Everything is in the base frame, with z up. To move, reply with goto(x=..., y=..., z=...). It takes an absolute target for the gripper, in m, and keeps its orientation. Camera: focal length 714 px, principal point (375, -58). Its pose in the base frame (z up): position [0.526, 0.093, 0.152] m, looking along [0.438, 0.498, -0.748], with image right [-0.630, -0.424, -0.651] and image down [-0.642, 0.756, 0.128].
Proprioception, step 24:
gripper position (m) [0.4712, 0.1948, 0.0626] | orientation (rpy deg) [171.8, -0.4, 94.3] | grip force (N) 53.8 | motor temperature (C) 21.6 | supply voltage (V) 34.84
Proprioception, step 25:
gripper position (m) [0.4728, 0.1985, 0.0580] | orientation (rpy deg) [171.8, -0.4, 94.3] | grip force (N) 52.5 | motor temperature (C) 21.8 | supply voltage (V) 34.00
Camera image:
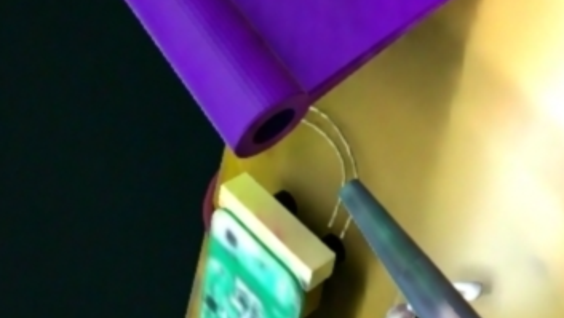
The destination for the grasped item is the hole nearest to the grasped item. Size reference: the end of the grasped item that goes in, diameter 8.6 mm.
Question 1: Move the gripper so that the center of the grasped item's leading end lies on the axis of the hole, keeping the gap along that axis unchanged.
goto(x=0.4728, y=0.2024, z=0.0605)
